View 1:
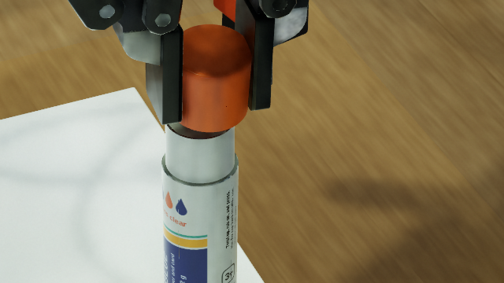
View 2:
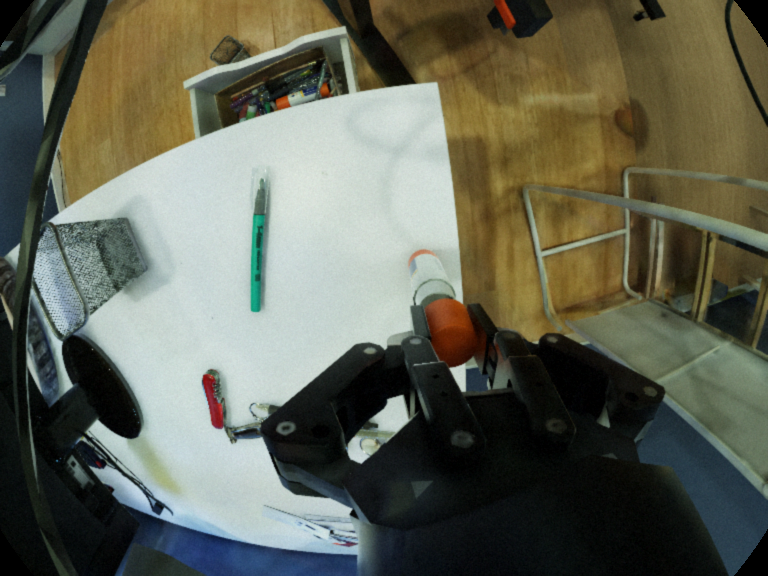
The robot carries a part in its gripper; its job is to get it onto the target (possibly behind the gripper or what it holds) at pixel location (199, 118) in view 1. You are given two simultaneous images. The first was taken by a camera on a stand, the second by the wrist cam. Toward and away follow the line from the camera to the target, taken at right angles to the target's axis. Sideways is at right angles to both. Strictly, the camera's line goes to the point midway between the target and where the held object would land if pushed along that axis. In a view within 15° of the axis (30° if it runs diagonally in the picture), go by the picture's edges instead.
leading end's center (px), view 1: (207, 104)
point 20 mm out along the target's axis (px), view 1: (199, 70)
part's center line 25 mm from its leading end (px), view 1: (211, 50)
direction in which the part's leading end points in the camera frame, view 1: [-0.07, 0.70, 0.71]
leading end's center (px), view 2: (444, 319)
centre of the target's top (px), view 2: (438, 311)
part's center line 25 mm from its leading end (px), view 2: (451, 348)
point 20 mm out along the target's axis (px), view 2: (443, 328)
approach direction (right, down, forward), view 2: [0.03, -0.35, 0.94]
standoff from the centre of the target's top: 6.7 mm
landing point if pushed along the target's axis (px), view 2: (442, 314)
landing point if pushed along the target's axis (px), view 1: (207, 120)

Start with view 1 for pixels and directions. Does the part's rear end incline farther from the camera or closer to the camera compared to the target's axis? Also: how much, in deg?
closer, 7.3°

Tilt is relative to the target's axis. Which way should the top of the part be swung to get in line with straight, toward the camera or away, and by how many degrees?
Away from the camera, 7.3°

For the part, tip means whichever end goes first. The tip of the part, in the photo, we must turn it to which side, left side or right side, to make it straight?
right

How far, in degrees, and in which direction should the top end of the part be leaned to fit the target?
2.8° to the left
